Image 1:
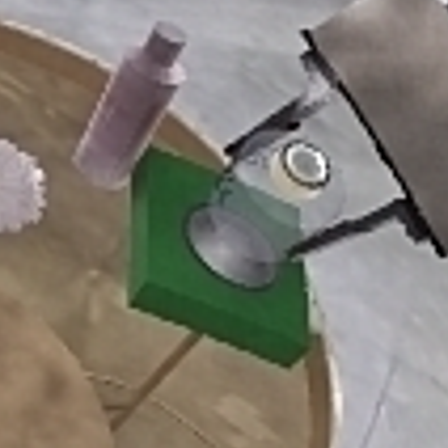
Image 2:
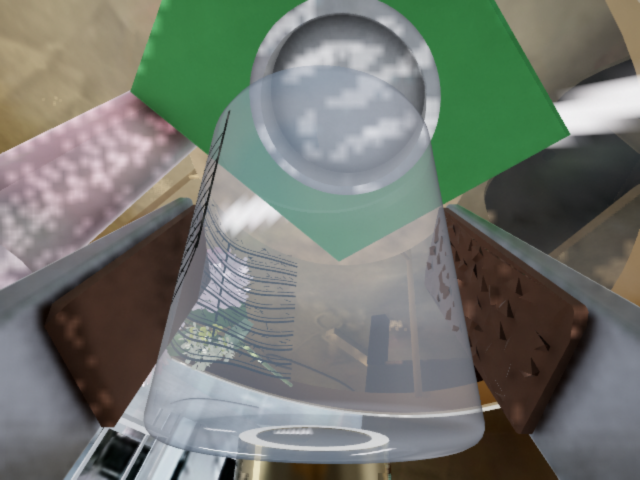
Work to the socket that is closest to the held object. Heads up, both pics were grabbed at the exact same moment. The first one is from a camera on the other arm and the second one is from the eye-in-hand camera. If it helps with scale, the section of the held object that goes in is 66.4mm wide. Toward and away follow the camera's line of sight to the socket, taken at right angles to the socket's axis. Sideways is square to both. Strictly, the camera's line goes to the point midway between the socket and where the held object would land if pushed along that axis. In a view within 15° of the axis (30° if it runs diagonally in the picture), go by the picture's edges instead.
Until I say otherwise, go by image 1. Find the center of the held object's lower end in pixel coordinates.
x=255, y=217
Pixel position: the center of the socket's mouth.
x=233, y=246
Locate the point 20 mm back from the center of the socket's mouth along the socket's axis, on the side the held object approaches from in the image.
x=246, y=229
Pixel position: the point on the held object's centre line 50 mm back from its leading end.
x=280, y=190
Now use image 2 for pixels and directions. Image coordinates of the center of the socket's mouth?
x=339, y=116
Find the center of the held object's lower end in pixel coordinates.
x=321, y=159
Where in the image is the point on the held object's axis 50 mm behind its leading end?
x=317, y=313
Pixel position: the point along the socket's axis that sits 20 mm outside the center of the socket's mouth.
x=330, y=137
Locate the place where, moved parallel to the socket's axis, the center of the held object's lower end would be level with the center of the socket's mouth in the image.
x=339, y=117
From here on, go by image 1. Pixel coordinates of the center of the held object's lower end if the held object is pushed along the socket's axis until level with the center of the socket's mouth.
x=232, y=246
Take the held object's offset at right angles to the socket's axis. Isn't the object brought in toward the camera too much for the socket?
Yes
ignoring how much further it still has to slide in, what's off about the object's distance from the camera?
it's too close
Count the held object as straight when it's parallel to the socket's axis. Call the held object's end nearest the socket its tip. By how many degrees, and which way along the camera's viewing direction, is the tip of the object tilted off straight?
22° away from the camera
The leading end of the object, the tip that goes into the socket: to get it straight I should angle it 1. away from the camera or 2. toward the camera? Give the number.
2
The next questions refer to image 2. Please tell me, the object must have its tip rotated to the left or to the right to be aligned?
To the right.
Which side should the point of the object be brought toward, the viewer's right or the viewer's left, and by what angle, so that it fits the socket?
The viewer's right, 17°
